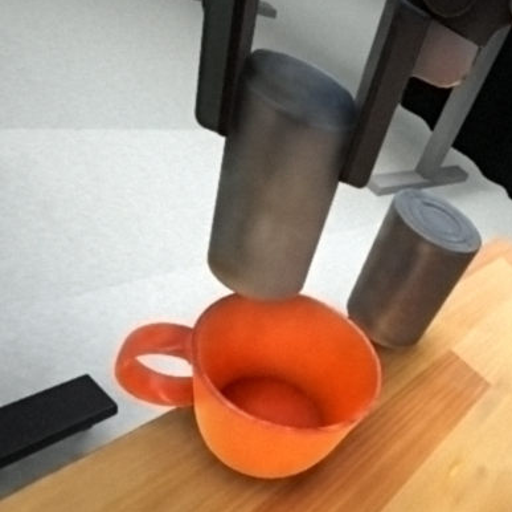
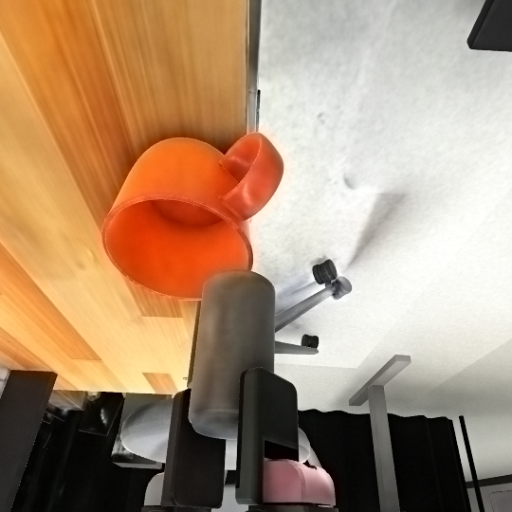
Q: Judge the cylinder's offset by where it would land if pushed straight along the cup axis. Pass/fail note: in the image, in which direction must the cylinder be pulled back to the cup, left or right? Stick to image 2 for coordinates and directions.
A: Left

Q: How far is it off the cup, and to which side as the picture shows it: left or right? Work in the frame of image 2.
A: 24.5 mm to the right

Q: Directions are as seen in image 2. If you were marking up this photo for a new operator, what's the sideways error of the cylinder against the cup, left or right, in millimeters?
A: Right, 24.5 mm
